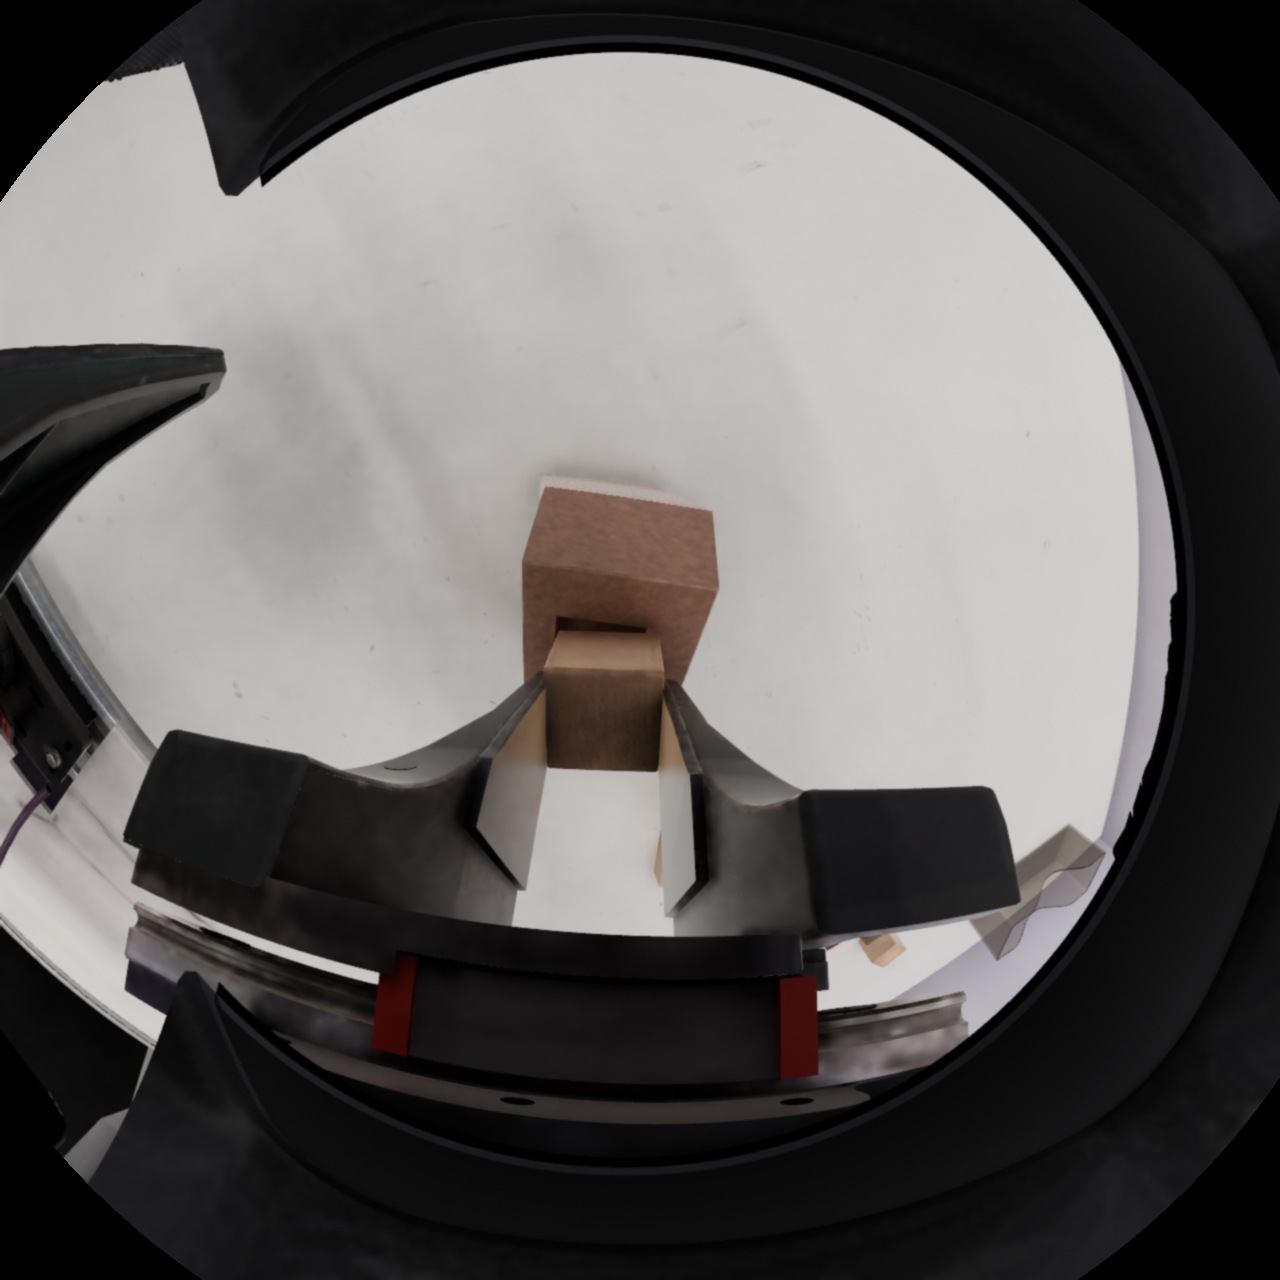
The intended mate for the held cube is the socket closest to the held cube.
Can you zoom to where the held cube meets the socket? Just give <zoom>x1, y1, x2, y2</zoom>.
<zoom>520, 560, 770, 810</zoom>
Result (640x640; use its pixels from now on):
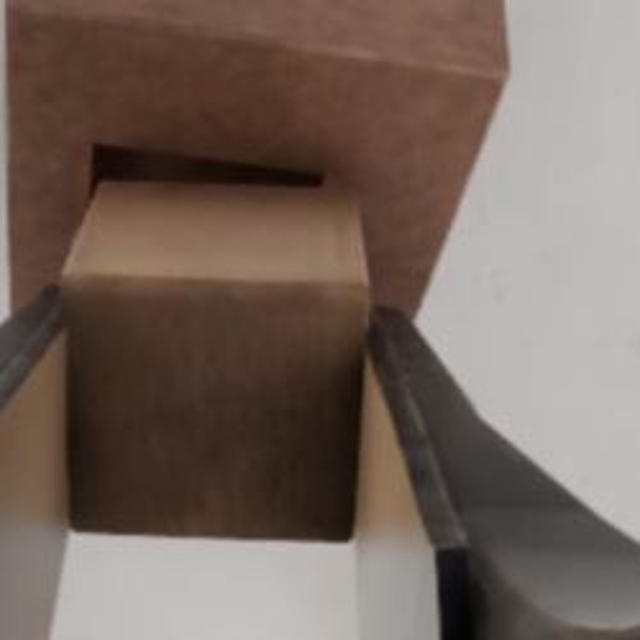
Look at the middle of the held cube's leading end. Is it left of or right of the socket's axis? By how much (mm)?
Right, 4 mm
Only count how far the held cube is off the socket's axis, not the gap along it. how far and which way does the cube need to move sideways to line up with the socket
4 mm left
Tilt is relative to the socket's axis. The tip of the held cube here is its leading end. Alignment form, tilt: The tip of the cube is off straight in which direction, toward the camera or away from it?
The tip is off straight by 31° away from the camera.
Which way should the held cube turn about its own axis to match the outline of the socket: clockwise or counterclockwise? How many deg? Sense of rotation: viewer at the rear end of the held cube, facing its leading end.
Clockwise, 7°
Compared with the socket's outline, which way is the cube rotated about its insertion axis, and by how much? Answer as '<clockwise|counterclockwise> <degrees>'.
counterclockwise 7
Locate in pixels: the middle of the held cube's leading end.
(224, 300)
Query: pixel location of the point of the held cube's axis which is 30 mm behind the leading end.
(212, 416)
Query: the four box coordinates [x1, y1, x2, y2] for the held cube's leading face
[98, 178, 355, 413]
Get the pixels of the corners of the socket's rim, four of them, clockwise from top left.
(76, 141), (348, 178), (306, 328), (70, 297)
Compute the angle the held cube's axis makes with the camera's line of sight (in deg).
23°
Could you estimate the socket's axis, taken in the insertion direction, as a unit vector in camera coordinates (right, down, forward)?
[0.04, -0.77, 0.64]
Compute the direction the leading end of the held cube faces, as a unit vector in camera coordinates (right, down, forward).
[-0.01, -0.33, 0.94]
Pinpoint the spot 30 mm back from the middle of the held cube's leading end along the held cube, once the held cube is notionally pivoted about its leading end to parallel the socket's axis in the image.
(203, 522)
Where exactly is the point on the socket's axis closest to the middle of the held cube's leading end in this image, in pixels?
(193, 298)
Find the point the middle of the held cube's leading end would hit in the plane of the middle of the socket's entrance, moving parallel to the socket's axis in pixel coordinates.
(230, 243)
